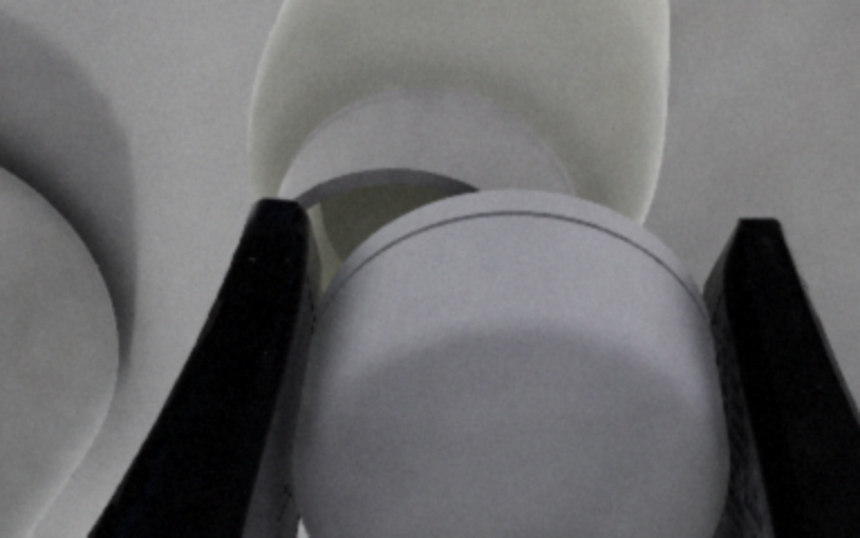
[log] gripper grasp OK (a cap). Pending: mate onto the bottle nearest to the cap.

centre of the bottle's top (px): (403,316)
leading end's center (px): (512,358)
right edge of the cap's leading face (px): (706,387)
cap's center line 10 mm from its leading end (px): (512,430)
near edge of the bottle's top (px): (433,171)
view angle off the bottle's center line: 33°
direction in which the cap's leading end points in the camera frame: [-0.03, -0.44, 0.90]
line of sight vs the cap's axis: 40°
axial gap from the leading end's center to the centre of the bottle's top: 6 mm
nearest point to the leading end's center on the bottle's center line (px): (394,350)
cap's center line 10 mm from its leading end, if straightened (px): (503,421)
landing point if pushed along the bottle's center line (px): (518,324)
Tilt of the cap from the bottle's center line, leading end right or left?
left
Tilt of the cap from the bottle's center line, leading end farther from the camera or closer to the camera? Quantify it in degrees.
5° closer
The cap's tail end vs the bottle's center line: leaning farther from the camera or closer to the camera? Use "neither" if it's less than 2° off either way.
farther
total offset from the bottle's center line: 12 mm
